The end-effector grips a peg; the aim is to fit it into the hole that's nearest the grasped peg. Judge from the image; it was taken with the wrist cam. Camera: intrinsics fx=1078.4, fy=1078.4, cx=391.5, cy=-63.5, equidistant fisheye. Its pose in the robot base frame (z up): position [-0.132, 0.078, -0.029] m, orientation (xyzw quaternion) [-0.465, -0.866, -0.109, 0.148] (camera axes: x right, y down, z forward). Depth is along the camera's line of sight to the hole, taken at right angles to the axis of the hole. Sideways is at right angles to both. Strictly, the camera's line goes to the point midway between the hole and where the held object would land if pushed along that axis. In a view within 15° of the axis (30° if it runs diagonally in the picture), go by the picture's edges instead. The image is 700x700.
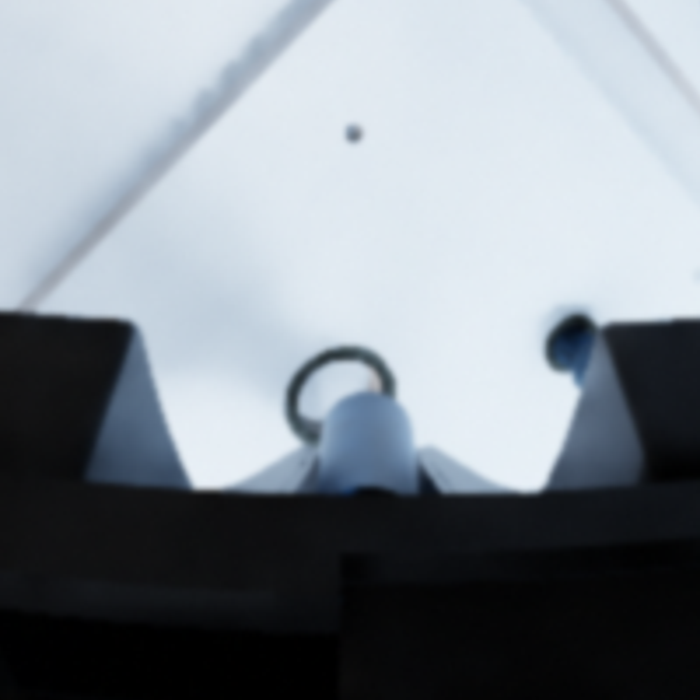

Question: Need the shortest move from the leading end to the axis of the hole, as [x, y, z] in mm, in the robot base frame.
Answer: [0.4, 0.0, 0.0]

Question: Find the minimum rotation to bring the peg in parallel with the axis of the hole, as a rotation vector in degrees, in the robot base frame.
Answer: [-23, -1, 0]

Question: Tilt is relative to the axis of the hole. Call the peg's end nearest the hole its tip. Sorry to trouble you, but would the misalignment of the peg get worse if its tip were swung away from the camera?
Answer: Yes

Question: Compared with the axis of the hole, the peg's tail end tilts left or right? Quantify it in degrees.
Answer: 10 degrees left

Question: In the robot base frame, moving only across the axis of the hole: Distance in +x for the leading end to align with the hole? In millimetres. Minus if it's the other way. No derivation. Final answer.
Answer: 0.4

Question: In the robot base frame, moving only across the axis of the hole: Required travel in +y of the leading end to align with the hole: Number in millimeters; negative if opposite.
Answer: 0.0
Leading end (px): (367,432)
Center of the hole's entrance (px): (341,400)
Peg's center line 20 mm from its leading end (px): (367,469)
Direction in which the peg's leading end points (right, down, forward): [-0.02, 0.15, 0.99]
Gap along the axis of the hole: 14.1 mm
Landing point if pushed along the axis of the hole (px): (342,398)
